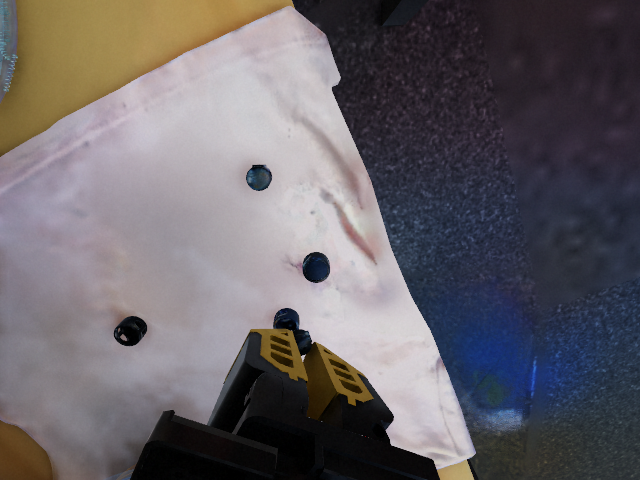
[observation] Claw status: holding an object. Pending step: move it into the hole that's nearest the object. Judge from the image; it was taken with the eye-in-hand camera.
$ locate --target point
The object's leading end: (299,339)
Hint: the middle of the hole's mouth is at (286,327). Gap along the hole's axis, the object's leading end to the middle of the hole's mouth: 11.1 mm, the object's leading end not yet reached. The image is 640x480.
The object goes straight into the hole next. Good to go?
Not yet. Swing the object's tail end 4.1° to the left and 10.8° further from the camera, pivoting on its leading end. Shift the object 8.9 mm to the left. Then push it straight in.
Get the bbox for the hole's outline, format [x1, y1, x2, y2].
[275, 318, 296, 336]
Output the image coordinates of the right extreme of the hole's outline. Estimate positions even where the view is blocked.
(296,328)
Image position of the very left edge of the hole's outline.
(275,326)
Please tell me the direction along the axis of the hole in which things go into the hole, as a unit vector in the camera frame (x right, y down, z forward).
[-0.03, -0.35, 0.94]
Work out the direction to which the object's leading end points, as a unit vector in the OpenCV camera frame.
[-0.12, -0.17, 0.98]
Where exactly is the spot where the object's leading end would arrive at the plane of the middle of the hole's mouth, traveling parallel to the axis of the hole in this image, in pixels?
(300,328)
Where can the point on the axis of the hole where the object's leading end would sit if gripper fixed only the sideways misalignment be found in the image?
(284,339)
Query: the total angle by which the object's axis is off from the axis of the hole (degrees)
11.6°
